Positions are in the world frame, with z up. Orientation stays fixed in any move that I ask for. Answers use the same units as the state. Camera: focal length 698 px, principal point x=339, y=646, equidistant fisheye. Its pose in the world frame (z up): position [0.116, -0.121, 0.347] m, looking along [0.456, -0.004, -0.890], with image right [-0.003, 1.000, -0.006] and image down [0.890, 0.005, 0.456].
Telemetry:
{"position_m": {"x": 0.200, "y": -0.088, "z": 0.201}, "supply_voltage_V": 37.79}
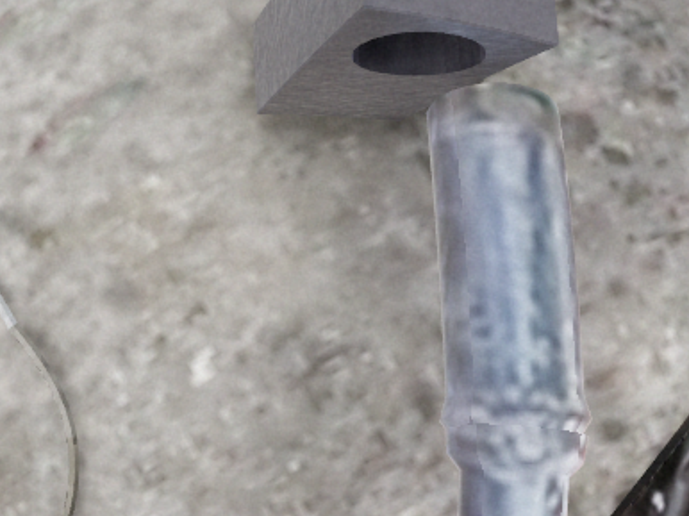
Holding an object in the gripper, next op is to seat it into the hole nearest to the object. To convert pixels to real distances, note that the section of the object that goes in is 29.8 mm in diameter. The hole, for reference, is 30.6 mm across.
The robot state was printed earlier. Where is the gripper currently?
{"x": 0.200, "y": -0.088, "z": 0.201}
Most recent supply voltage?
37.79 V
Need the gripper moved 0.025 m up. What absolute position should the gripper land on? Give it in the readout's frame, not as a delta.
{"x": 0.200, "y": -0.088, "z": 0.226}
